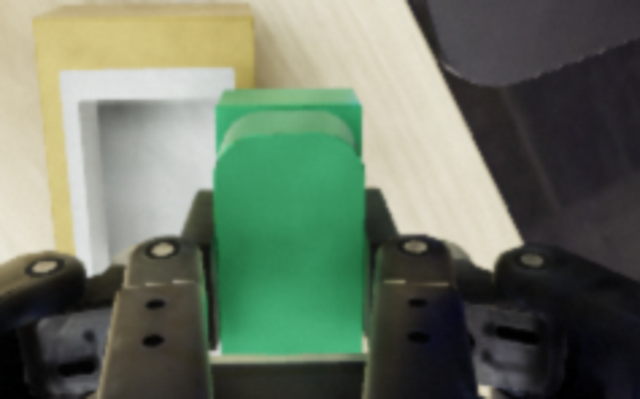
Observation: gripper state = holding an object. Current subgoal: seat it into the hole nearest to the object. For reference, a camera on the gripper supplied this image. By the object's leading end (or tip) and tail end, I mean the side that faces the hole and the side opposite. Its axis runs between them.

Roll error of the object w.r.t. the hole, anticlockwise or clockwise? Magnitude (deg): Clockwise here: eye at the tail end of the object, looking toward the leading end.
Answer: 1° anticlockwise
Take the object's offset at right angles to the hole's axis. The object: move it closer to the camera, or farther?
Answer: Farther
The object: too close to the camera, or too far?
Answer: Too close
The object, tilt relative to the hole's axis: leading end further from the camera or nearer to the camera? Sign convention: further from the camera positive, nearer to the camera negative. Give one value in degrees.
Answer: 1
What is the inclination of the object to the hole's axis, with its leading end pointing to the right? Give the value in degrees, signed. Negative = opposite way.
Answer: 5
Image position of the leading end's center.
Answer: (289, 214)
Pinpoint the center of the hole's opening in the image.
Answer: (156, 226)
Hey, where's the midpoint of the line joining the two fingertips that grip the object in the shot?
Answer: (290, 226)
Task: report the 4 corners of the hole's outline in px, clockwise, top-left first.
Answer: (77, 100), (219, 97), (227, 338), (98, 345)
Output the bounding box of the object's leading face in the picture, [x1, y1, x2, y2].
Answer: [221, 87, 354, 330]
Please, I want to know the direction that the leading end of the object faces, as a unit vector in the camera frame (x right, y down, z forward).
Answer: [-0.01, -0.25, 0.97]
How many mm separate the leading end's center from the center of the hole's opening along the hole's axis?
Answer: 4.4 mm
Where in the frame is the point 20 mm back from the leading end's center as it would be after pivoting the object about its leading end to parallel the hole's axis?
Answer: (298, 248)
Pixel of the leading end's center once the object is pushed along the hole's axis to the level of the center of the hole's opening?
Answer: (288, 208)
